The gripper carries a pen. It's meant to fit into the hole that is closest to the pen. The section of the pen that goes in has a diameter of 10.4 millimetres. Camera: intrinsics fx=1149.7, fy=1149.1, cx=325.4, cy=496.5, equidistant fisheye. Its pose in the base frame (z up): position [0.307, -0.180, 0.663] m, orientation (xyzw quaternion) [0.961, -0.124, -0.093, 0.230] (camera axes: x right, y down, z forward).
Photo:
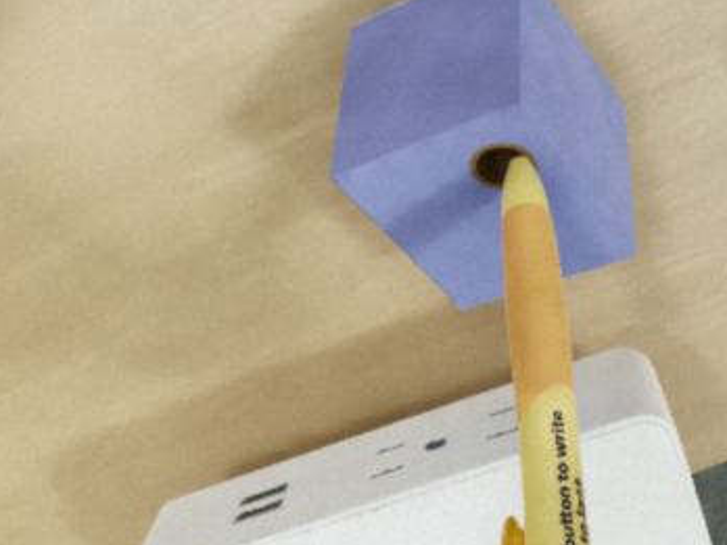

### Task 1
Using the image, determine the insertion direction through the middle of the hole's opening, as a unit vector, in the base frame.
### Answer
[0.17, 0.55, -0.82]
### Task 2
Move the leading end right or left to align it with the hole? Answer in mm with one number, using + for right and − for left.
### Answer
-3
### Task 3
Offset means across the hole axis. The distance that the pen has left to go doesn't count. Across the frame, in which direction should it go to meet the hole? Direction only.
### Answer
left
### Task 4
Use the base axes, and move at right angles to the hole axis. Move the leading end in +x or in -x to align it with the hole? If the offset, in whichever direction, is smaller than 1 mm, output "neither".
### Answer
-x
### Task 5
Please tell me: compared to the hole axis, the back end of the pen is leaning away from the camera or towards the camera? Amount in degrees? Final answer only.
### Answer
towards, 4 deg
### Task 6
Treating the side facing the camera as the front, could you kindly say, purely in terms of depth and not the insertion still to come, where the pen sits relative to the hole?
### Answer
In front of it
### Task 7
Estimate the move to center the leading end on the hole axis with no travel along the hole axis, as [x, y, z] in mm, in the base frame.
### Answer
[-3.8, -1.5, -1.8]
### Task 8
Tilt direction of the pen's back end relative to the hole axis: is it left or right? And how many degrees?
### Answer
right, 5 deg
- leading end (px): (519, 162)
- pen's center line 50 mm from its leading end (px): (540, 360)
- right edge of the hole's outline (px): (530, 167)
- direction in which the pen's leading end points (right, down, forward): [0.03, -0.86, 0.51]
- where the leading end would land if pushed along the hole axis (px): (519, 157)
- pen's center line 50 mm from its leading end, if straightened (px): (517, 370)
